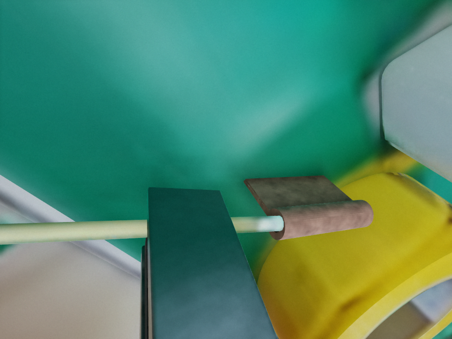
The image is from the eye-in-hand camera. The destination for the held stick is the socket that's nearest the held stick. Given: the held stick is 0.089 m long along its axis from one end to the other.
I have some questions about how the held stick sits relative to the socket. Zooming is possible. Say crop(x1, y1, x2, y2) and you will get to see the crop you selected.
crop(230, 170, 330, 270)
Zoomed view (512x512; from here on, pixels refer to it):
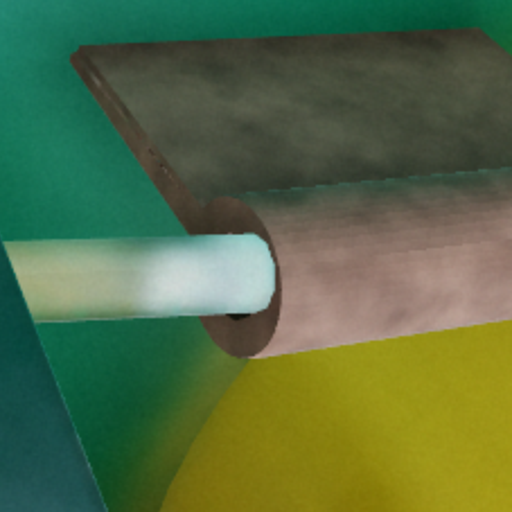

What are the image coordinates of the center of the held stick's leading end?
[254, 273]

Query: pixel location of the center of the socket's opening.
[232, 276]

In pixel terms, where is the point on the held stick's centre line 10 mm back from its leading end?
[124, 278]

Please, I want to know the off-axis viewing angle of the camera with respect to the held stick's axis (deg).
60 deg

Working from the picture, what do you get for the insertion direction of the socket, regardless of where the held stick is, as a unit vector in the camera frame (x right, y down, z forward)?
[0.90, -0.03, 0.44]

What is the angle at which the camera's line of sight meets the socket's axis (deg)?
56 deg

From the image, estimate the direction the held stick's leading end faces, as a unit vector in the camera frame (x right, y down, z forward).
[0.94, 0.03, 0.34]

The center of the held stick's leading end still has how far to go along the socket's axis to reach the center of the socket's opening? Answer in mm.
2 mm

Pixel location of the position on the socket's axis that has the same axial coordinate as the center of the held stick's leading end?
[214, 279]

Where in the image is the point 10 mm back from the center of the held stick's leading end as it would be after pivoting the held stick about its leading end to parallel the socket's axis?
[131, 288]

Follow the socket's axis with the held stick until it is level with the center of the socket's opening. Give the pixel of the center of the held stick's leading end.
[273, 270]

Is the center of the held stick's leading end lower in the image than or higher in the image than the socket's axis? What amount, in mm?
0 mm

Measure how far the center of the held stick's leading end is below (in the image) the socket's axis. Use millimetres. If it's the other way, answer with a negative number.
0

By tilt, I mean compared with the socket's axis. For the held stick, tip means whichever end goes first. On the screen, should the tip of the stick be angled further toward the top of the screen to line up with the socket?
Yes

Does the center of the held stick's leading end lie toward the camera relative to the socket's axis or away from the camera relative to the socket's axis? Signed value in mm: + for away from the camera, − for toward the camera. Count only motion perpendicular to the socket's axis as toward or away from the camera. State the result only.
-5

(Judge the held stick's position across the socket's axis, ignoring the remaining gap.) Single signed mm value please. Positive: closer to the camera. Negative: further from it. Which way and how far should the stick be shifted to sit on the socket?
-5

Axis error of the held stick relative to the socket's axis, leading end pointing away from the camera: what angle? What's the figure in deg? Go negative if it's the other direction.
-5

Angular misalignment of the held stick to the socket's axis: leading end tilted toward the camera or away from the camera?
Toward

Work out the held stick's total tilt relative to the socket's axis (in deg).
7 deg
